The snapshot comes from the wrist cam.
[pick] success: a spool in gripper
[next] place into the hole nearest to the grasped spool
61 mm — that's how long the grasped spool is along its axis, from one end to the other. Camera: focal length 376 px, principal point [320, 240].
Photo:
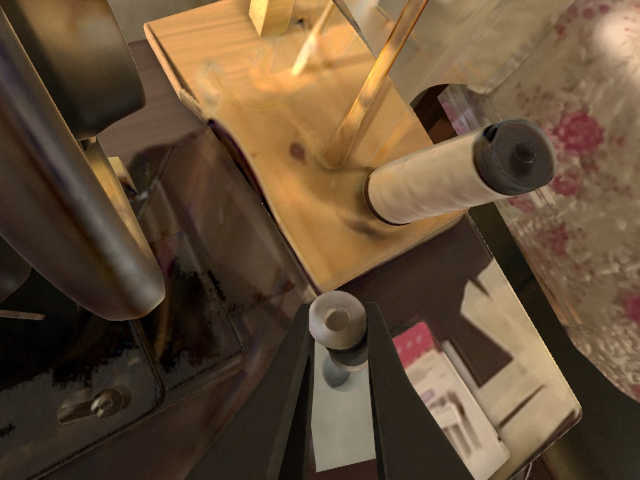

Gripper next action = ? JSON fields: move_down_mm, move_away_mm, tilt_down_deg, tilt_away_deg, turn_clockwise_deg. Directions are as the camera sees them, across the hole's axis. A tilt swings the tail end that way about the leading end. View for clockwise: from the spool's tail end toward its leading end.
{"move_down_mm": 9.0, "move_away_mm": 6.8, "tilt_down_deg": 6, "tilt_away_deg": 23, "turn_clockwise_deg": 0}

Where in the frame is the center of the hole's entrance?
[344, 368]

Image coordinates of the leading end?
[352, 349]

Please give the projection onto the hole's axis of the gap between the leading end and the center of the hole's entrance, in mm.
35

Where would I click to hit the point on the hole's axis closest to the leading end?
[366, 371]

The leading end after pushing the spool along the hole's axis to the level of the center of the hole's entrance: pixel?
[331, 350]

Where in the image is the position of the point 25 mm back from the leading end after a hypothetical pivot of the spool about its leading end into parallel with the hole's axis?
[371, 348]

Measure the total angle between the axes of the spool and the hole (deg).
23
